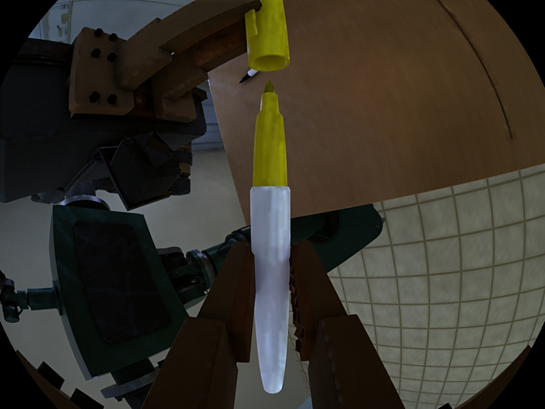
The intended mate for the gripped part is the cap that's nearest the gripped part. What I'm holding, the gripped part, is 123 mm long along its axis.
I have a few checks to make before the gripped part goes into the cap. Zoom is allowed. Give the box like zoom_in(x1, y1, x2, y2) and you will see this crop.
zoom_in(200, 30, 350, 180)
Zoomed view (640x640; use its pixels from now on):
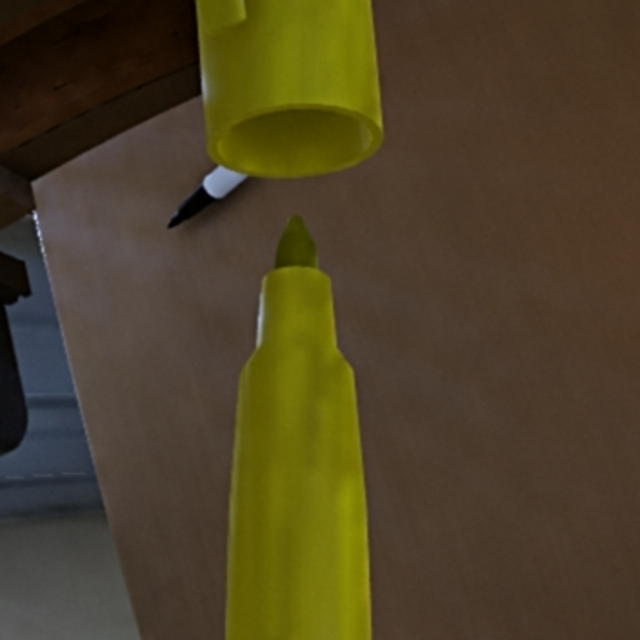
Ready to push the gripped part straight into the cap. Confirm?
No. Tilt the gripped part's tail end 3° to the right and 10° away from the viewer, pivoting on its leading end. Shift the gripped part 4.3 mm toward the viewer. Then slide it straight in.
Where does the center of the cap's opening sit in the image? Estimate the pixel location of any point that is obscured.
(294,143)
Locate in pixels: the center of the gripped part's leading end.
(295,218)
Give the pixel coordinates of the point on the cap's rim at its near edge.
(292,108)
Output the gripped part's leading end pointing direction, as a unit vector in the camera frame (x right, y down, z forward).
[-0.01, -1.00, -0.04]
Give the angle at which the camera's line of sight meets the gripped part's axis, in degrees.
58
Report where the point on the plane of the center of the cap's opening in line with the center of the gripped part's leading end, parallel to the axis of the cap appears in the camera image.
(291,166)
